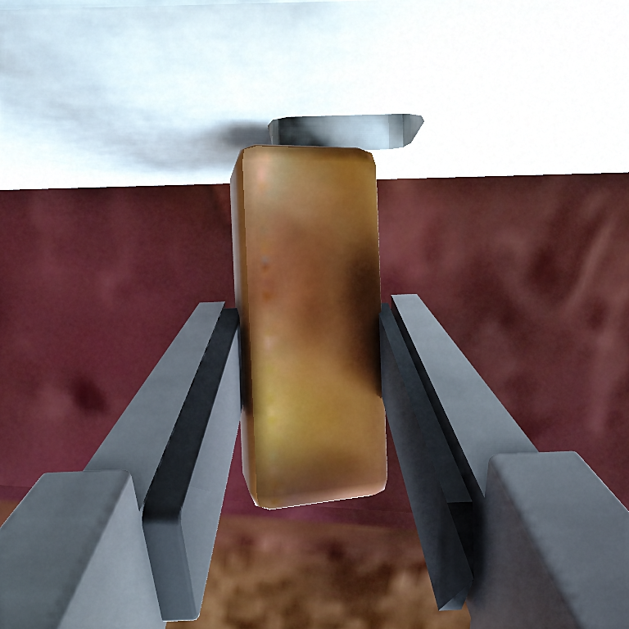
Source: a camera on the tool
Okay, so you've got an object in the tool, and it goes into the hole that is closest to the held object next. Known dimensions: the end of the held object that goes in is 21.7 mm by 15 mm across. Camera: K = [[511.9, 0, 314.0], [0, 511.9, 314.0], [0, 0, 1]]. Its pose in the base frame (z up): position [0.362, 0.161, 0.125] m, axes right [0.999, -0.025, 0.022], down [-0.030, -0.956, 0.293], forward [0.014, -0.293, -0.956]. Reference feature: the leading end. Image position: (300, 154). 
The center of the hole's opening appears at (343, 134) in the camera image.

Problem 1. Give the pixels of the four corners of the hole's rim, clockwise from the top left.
(265, 117), (429, 112), (407, 149), (274, 152)

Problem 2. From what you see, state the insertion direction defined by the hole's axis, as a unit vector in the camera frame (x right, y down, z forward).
[-0.03, -1.00, -0.02]

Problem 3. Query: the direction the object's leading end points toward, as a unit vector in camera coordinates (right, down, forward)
[-0.04, -1.00, -0.03]

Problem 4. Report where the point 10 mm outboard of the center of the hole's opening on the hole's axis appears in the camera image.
(345, 198)

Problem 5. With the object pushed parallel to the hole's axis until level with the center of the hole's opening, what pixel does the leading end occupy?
(299, 135)

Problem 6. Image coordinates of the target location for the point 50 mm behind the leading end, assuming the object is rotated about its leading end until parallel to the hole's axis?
(310, 469)

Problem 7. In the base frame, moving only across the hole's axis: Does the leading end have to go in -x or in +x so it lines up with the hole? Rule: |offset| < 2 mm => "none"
+x

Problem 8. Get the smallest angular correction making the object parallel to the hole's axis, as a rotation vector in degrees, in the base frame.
[-1, 0, -1]

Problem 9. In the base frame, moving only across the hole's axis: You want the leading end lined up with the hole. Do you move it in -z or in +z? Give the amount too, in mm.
-z, 0.3 mm

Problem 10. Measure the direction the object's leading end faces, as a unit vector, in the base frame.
[-0.01, 0.96, -0.27]

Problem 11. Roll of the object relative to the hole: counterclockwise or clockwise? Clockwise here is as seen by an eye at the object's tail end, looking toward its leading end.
Clockwise

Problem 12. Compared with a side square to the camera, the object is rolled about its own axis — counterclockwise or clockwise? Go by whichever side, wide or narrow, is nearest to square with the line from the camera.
Clockwise

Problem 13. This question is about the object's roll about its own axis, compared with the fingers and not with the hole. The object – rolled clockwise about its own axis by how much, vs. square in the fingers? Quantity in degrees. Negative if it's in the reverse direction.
+13.8

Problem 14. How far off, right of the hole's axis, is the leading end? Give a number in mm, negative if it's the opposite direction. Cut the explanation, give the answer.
-7.0

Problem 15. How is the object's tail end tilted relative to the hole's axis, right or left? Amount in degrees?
Right, 0.7°
